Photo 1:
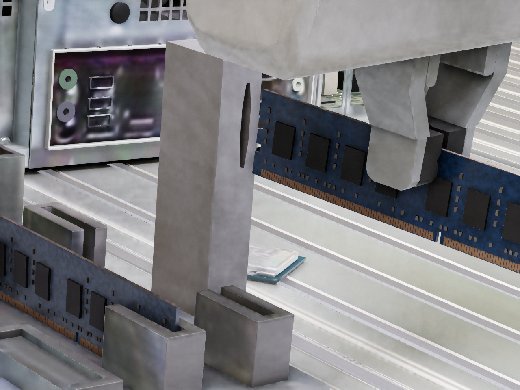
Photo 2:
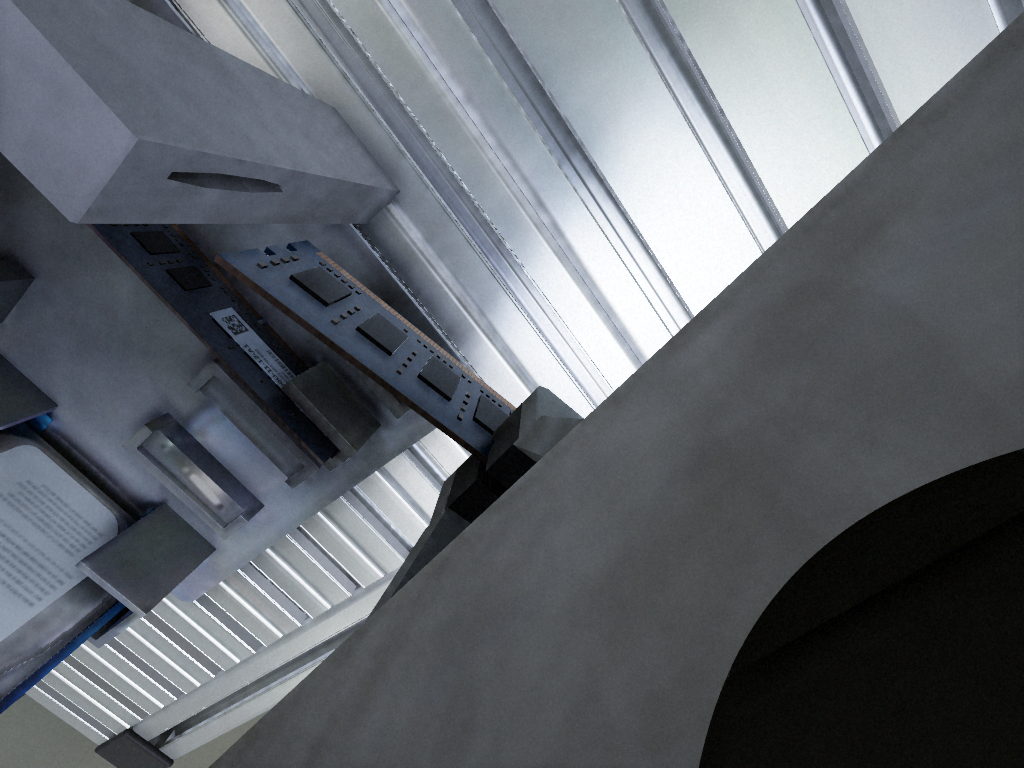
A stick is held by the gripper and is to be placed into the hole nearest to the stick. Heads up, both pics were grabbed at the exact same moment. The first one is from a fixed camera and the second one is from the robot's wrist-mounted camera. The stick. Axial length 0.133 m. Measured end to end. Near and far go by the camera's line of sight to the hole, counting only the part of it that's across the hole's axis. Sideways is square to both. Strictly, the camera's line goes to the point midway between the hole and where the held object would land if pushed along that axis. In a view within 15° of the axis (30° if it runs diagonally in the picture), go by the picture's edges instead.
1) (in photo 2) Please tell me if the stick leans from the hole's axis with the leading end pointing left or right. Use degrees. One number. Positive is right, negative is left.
-11
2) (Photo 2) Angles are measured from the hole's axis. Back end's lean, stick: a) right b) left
a
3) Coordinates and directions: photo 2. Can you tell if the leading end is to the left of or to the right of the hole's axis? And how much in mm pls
3.9 mm left
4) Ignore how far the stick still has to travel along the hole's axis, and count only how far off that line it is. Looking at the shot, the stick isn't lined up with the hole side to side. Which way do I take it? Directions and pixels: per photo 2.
Right
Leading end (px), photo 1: (258, 131)
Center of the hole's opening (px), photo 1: (245, 126)
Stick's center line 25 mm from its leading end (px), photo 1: (315, 151)
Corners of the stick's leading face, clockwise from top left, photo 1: (262, 89), (265, 88), (254, 172), (252, 173)
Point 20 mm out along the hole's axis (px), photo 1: (281, 139)
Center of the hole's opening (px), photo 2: (237, 183)
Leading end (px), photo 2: (268, 248)
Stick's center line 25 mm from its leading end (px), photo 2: (372, 330)
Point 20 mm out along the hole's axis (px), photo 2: (312, 268)
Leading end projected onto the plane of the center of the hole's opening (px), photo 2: (221, 196)
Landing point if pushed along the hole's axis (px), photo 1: (237, 123)
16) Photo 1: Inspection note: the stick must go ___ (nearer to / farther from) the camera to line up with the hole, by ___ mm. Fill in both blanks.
Farther from, 3.9 mm
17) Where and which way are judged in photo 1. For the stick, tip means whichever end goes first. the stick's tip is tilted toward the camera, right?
yes
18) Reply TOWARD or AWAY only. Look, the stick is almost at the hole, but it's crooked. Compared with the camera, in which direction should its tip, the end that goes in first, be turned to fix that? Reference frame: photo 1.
AWAY
